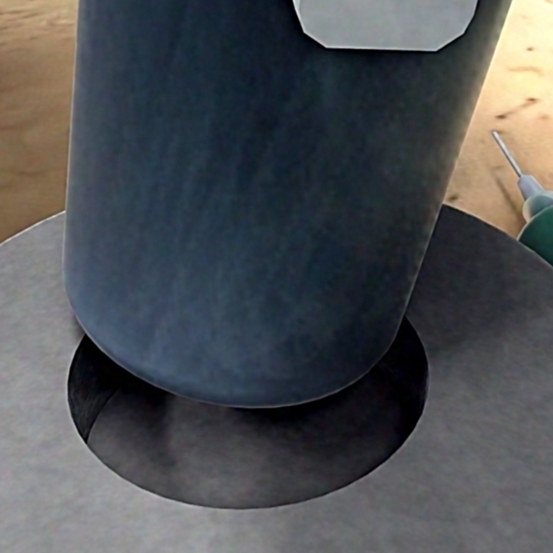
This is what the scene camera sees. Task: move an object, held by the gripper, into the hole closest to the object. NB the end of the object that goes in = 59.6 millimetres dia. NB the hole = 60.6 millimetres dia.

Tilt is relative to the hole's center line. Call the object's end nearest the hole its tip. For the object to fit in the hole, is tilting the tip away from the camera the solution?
No

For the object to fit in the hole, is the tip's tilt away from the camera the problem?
Yes

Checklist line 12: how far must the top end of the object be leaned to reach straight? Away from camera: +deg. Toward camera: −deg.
3°

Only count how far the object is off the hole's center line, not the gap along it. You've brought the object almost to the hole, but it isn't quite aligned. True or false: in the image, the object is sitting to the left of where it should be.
True

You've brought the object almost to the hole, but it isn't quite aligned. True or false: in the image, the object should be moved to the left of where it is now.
False

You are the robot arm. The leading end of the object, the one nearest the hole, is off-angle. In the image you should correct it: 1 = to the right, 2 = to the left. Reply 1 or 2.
1

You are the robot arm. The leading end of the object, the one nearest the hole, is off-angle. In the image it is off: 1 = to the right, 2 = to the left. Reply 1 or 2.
2

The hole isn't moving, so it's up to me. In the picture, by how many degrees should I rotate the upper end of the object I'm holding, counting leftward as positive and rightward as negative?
11°

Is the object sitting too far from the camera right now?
Yes
